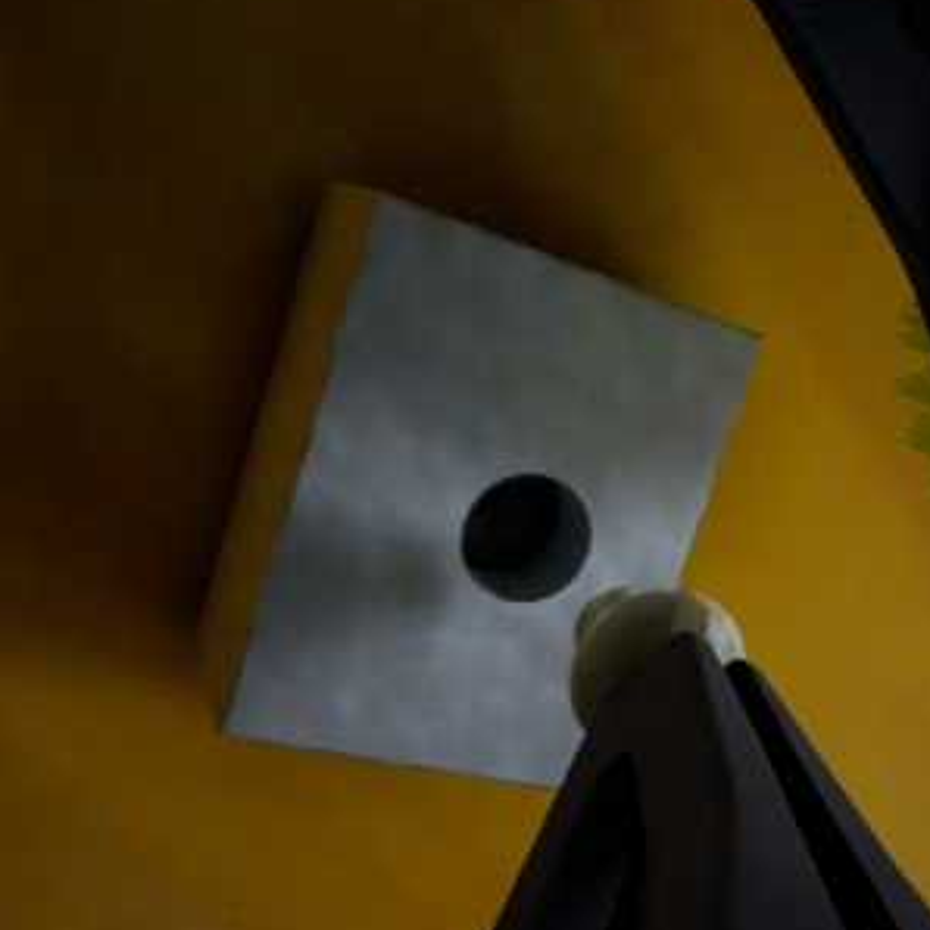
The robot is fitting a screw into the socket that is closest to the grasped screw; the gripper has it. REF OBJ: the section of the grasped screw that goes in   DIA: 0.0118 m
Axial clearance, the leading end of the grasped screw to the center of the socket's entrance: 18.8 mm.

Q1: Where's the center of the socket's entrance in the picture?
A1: x=527, y=539

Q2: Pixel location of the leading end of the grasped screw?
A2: x=618, y=628

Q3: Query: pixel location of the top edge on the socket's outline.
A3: x=522, y=473

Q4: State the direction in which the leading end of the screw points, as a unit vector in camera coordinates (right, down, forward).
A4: [-0.41, -0.34, 0.85]

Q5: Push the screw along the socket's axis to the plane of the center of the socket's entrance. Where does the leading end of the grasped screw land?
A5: x=571, y=583

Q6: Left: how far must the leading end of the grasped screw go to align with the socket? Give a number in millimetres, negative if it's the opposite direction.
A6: 5.4

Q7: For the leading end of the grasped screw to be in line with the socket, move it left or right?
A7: left

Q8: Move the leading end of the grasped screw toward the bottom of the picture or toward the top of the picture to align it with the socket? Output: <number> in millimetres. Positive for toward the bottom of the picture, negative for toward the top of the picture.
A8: -6.7

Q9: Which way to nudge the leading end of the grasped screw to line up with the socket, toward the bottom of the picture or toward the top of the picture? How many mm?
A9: up, 6.7 mm
